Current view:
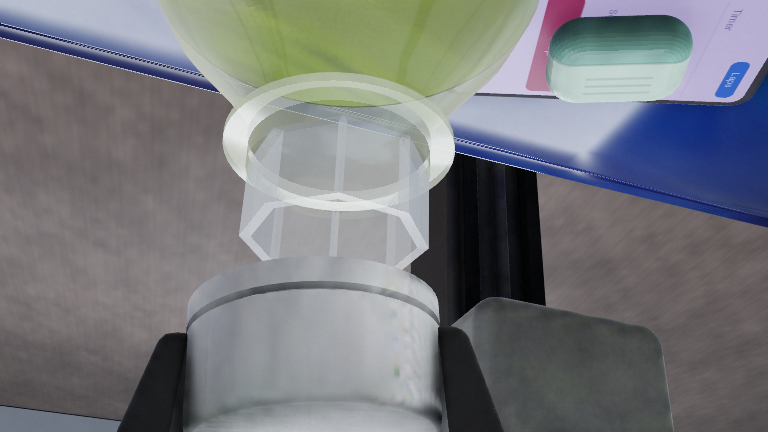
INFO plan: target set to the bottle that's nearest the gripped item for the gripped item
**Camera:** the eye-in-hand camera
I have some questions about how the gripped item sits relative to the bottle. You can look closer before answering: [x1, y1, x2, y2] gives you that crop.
[160, 92, 500, 432]
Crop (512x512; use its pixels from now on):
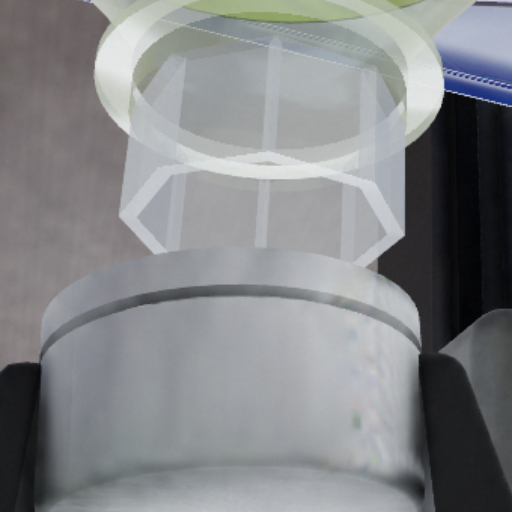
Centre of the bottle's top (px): [261, 225]
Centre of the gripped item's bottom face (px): [232, 331]
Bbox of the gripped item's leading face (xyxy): [42, 247, 418, 397]
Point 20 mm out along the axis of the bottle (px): [246, 448]
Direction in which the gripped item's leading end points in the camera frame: [-0.04, -0.87, 0.49]
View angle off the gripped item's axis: 66.6°
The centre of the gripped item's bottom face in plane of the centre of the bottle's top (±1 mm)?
No
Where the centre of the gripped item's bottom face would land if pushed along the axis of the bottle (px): [240, 224]
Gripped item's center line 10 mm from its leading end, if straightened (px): [223, 448]
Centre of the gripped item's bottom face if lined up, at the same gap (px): [254, 333]
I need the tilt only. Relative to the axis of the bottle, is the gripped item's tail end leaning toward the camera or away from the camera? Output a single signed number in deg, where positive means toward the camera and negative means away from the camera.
-0.1
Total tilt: 4.3°
